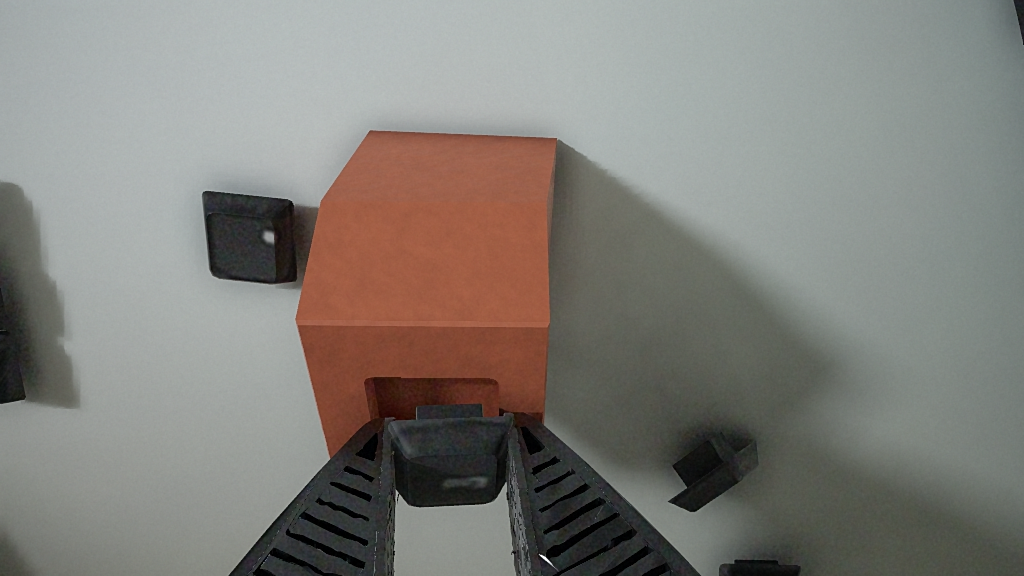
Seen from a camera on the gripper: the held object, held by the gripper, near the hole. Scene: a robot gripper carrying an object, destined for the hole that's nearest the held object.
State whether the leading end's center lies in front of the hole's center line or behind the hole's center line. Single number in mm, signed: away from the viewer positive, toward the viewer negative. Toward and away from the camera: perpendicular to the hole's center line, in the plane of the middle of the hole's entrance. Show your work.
Leading end at (449, 424), hole at (434, 417)
Gap along the axis ≈ 1.4 mm
Pushed straight in, it lands at (449, 416)
Its miss has a component of 1.5 px toward the viewer
Scale that way ≈ 3.73 px/mm
Offset = 1.5 / 3.73 = 0.4 mm
Final answer: -0.4

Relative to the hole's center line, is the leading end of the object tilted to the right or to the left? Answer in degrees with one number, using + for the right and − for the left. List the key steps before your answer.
Leading end at (449, 424)
10 mm back along its center line: (452, 480)
If it were straight, that would be at (445, 480)
The difference has a component of 6.4 px to the right
At about 6.83 px/mm, that's 6.4 / 6.83 = 0.9 mm
Its rear end leans asin(0.9 / 10) = 5° that way, so its leading end points to the left
Final answer: -5

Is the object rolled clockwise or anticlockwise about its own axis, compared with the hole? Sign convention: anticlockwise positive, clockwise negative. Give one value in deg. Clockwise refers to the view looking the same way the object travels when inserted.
-3

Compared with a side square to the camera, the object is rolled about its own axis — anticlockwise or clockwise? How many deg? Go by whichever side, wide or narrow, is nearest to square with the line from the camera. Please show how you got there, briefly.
Across its leading end, its midline runs from (416, 425) to (481, 422)
Square to the camera, that would run from (416, 426) to (481, 422)
So it's rolled about 2° clockwise
Final answer: 2 degrees clockwise

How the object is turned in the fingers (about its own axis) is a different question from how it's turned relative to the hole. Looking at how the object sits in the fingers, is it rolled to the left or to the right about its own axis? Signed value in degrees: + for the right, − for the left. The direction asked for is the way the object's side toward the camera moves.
+1

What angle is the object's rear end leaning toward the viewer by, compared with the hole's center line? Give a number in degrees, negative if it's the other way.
+1
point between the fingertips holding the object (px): (449, 425)
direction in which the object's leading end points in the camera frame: [-0.09, -0.72, 0.68]
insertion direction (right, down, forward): [0.01, -0.73, 0.68]
